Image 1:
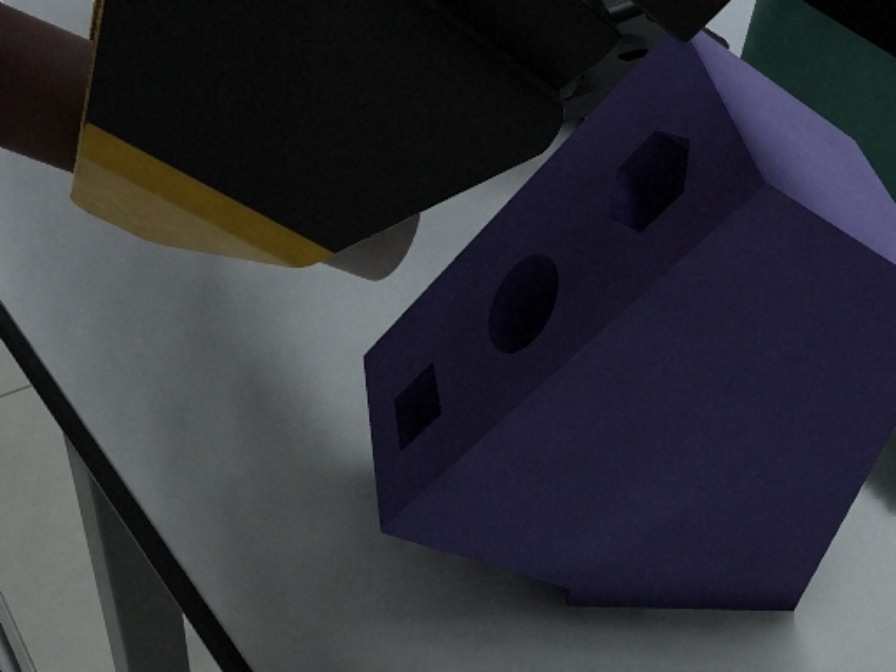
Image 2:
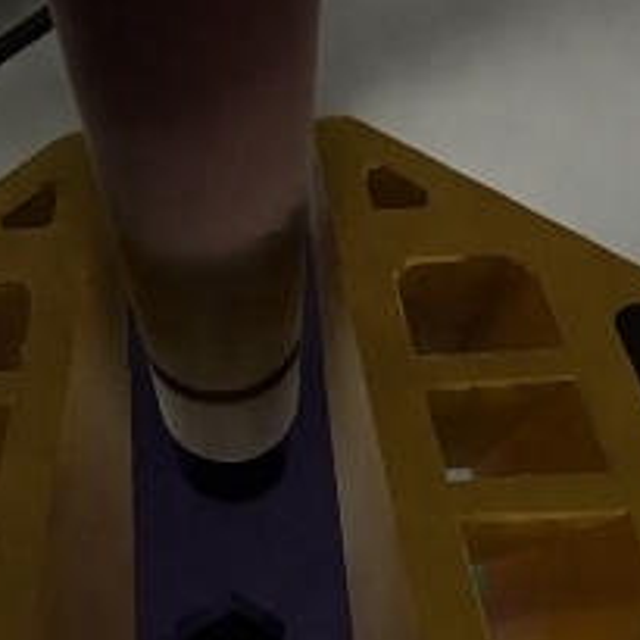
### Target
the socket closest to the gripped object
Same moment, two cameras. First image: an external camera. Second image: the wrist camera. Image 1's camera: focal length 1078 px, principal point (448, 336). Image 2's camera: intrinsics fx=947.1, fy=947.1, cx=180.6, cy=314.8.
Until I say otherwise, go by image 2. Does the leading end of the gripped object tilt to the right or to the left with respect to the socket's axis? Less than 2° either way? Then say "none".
none

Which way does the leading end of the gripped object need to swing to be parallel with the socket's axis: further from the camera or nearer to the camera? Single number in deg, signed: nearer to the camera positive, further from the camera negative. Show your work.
If it were straight, the gripped object would be seen about 19° from end-on
It's seen about 23° from end-on
Its tail end leans 23 - 19 = 4° further from the camera, so its leading end points nearer to the camera
Answer: -4

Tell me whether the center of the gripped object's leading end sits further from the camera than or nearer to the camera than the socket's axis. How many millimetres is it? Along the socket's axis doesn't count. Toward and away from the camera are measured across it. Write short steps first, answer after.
Image 2: leading end at (228, 399), socket at (231, 444)
Image 1: leading end at (394, 230), socket at (522, 303)
Let g be the gap along the axis, d the offset away from image 2's camera, and s the offset to the right in image 2
s ≈ 0.2 mm
In image 2 it looks 6.5 mm out along the axis: 0.28 g + 0.96 d = 6.5
In image 1 it looks 25.8 mm out along the axis: 0.83 g + 0.27 d + 0.48 s = 25.8
Solving: g = 31.8 mm, d = -2.5 mm
Answer: nearer, 2.5 mm
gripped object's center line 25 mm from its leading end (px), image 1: (264, 179)
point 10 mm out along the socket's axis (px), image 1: (481, 284)
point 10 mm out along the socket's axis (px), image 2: (230, 427)
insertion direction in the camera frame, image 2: [0.07, 0.40, 0.91]
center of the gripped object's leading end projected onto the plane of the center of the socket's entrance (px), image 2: (233, 457)
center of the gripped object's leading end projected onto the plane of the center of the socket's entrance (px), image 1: (529, 294)

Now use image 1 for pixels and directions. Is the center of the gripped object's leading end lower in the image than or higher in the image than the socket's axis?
higher

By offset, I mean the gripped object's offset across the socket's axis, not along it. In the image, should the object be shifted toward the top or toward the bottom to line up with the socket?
Toward the bottom
